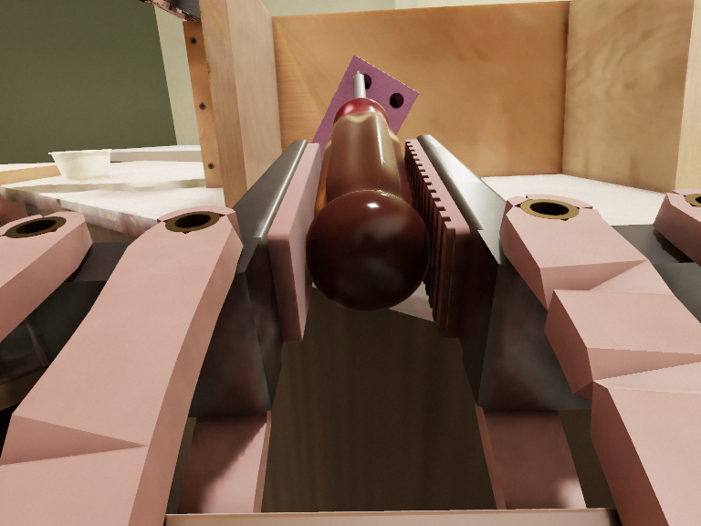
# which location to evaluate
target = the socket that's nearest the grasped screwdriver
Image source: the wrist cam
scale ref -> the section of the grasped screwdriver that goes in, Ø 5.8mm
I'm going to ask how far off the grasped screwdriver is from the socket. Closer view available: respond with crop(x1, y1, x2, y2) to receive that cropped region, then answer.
crop(320, 20, 420, 120)
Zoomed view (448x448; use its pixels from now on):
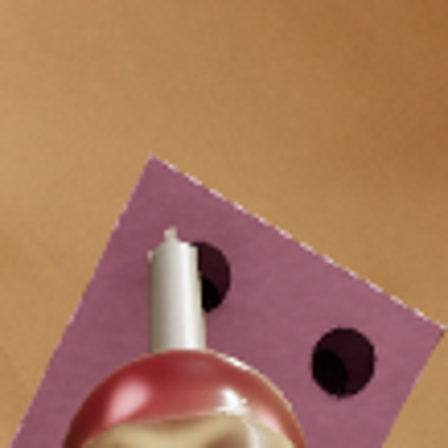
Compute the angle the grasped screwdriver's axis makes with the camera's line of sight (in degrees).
9 deg
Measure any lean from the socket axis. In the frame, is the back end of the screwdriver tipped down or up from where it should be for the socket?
down
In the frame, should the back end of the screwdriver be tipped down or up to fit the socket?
up
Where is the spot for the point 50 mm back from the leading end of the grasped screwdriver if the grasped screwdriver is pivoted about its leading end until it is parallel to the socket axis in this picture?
(177, 188)
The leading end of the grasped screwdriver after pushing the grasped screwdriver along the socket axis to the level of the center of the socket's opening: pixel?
(171, 265)
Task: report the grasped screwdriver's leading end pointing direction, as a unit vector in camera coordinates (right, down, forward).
[0.01, -0.56, 0.83]
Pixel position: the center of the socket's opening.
(198, 278)
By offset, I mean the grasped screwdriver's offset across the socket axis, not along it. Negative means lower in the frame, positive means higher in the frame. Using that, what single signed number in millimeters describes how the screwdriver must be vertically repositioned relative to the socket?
-1.5 mm
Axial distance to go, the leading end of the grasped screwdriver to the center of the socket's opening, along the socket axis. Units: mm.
Hard to tell when looking along the axis: about 5 to 33 mm. A look from the side would help.
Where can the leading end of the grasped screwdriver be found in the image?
(172, 251)
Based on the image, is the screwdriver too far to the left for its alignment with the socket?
Yes
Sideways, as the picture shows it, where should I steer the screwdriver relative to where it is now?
Further right
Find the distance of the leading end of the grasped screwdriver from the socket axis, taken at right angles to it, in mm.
3.9 mm
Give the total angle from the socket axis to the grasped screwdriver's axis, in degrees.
16 deg
